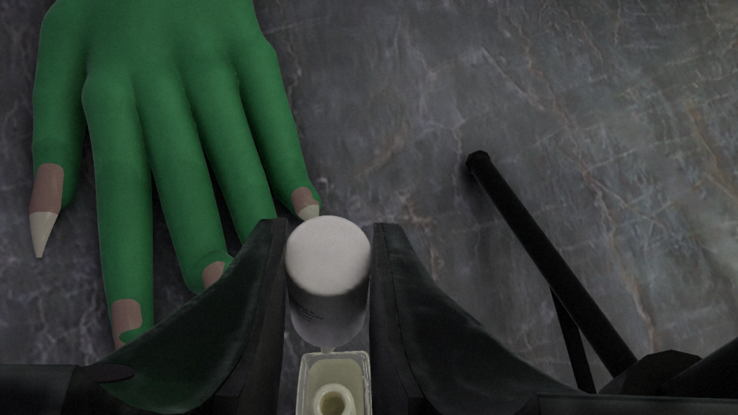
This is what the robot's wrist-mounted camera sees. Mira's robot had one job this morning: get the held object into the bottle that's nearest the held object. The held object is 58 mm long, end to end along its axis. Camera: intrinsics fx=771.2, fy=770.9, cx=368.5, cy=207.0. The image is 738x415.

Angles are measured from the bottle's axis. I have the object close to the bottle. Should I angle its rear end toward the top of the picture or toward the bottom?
Bottom

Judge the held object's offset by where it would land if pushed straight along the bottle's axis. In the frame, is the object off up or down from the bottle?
up

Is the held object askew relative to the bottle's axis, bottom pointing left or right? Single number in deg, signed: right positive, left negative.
-1
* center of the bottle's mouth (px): (332, 404)
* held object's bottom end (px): (328, 349)
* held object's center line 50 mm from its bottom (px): (327, 271)
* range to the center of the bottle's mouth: 20.6 cm
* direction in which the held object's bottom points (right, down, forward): [-0.04, 0.45, 0.89]

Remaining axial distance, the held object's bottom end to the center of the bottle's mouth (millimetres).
Hard to tell when looking along the axis: about 1 to 23 mm. A side view would settle it.
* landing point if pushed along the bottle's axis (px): (329, 368)
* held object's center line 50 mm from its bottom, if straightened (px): (323, 280)
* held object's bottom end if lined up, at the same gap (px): (331, 388)
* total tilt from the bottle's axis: 2°
